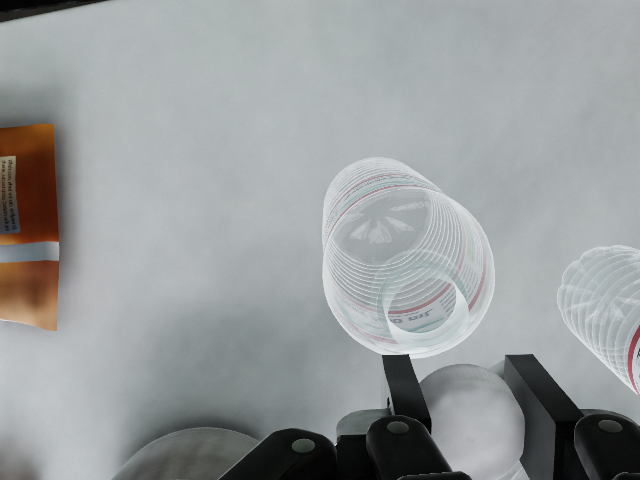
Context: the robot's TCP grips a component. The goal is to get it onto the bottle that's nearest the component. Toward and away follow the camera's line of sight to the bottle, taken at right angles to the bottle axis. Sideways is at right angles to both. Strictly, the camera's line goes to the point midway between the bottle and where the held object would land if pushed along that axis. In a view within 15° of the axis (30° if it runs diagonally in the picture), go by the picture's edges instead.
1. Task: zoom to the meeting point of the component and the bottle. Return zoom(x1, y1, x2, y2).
zoom(240, 130, 590, 480)
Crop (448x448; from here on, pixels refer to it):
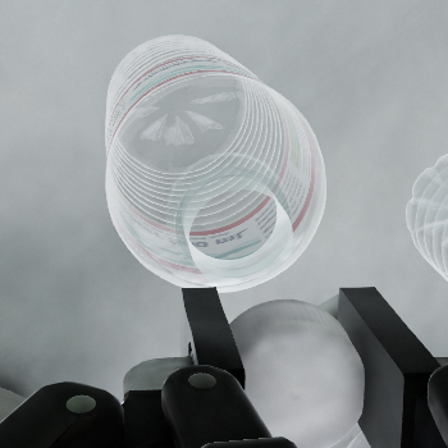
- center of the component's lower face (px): x=283, y=364
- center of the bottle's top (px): x=233, y=224
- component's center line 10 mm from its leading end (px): x=294, y=390
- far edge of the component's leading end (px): x=309, y=422
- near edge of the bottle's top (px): x=209, y=172
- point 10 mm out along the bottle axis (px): x=240, y=238
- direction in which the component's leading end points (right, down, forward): [0.01, -0.21, 0.98]
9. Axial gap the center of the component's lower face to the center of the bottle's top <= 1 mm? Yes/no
no
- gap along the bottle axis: 40.8 mm
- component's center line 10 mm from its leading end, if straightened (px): x=294, y=391
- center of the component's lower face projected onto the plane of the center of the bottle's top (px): x=246, y=282
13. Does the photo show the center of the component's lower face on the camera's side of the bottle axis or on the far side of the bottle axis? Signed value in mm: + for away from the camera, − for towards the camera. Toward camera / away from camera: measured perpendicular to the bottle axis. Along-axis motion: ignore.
15.3
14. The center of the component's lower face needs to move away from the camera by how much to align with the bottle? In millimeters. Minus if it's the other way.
-15.3
